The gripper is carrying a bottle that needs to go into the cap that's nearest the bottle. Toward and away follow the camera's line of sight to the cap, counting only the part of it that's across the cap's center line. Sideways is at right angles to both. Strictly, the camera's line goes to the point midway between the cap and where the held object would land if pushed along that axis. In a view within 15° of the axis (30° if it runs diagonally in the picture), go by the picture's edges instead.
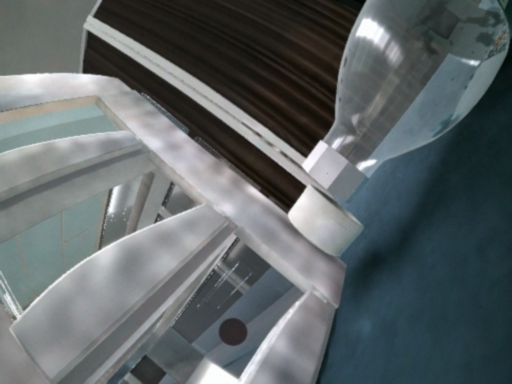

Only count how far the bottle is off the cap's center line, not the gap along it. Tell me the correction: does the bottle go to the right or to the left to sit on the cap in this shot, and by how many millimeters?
To the right, 9.6 millimeters
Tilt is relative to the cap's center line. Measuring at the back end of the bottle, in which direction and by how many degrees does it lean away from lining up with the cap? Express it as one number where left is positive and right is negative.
-2°
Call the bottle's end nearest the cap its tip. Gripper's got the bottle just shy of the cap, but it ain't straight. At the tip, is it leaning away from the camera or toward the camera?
Away
